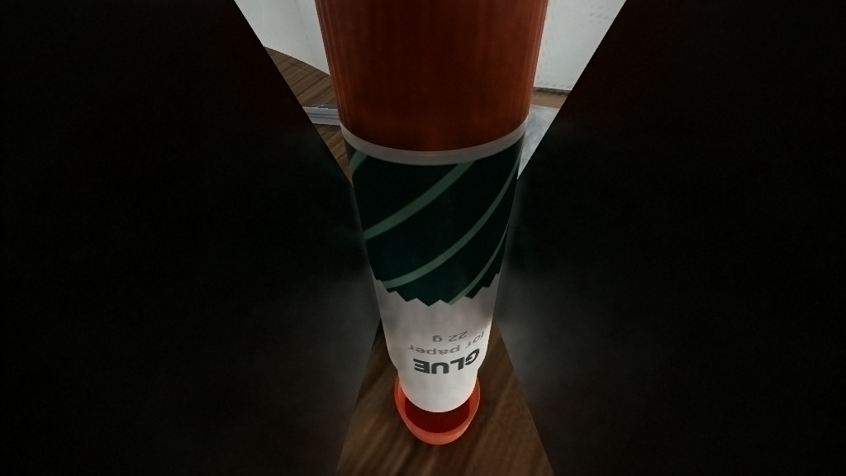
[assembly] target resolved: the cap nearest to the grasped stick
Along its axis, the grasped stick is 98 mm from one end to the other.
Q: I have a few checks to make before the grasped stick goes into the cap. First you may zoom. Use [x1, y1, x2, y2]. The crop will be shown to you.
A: [240, 86, 630, 476]
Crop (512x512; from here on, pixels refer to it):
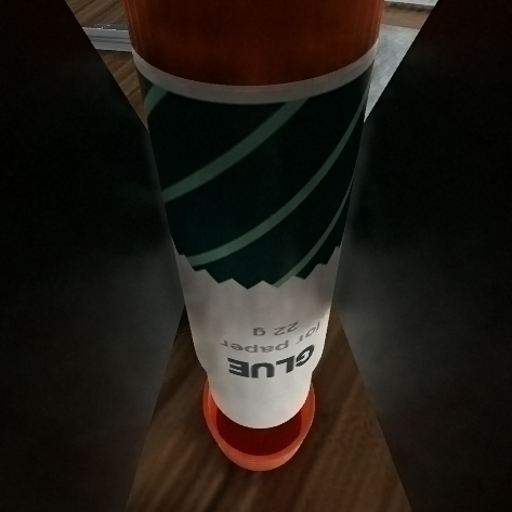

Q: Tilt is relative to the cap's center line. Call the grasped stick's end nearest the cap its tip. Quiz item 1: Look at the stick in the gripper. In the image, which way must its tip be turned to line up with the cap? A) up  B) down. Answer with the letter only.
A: A

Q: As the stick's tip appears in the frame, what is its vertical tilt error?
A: Tip tilted down

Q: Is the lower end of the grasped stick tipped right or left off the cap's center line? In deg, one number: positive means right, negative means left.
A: 0.2

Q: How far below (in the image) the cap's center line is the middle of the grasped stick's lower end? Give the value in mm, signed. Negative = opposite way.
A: -3.7

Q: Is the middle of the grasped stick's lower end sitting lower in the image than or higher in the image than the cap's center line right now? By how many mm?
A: 3.7 mm higher
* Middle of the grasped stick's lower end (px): (259, 375)
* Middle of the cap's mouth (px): (258, 397)
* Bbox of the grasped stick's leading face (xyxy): [208, 329, 310, 428]
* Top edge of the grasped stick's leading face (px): (258, 329)
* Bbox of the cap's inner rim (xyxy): [207, 346, 309, 456]
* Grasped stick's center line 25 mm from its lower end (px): (258, 315)
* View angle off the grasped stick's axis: 25.6°
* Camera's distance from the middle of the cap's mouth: 11.5 cm
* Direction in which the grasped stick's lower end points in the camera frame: [0.04, 0.73, 0.68]
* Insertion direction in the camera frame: [0.04, 0.59, 0.81]

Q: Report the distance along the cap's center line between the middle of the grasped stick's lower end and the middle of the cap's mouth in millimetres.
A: Hard to tell when looking along the axis: probably 0 to 8 mm. A side view would settle it.
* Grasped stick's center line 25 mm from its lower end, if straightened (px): (259, 339)
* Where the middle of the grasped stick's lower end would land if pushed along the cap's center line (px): (259, 380)
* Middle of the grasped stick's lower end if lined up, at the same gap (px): (258, 392)
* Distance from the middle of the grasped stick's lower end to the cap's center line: 3.7 mm
